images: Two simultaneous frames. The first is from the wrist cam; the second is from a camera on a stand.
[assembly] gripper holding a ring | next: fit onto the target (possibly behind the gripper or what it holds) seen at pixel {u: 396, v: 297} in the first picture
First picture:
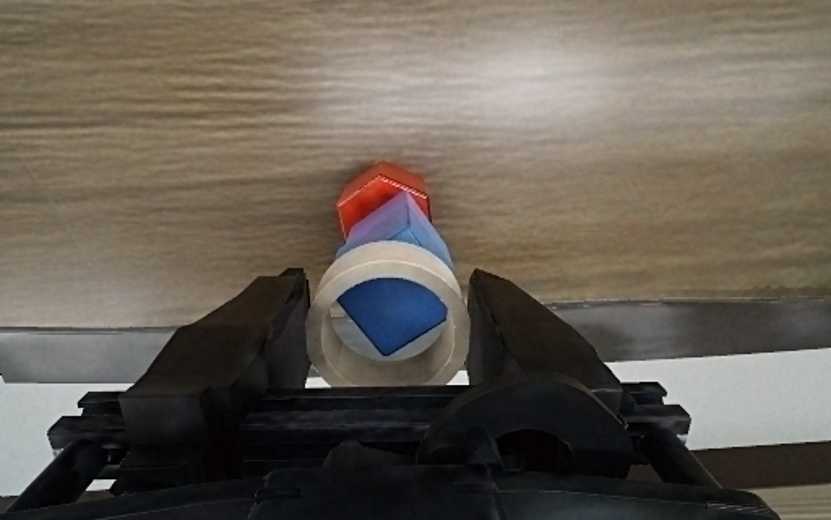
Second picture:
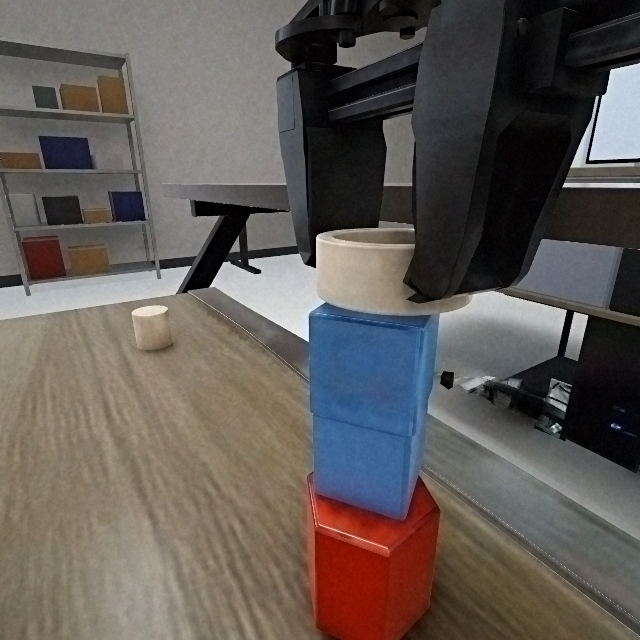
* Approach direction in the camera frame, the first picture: [-0.04, -0.34, 0.94]
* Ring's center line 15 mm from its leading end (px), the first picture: [388, 338]
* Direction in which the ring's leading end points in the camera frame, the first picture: [-0.05, -0.35, 0.93]
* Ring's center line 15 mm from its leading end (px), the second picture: [395, 236]
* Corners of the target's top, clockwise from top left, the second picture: [306, 312], [347, 285], [443, 295], [424, 328]
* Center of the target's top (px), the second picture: [379, 303]
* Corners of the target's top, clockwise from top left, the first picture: [320, 285], [409, 225], [468, 308], [384, 361]
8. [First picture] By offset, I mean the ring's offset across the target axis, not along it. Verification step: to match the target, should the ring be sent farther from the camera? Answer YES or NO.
NO
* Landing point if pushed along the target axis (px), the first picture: [389, 305]
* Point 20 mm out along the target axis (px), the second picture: [382, 228]
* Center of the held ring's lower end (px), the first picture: [389, 310]
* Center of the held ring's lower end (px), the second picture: [391, 293]
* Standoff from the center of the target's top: 2.9 mm
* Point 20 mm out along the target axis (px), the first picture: [395, 332]
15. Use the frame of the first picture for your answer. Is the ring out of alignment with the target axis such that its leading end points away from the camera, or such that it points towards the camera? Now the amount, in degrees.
Towards, 1 degree
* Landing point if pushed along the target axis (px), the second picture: [391, 303]
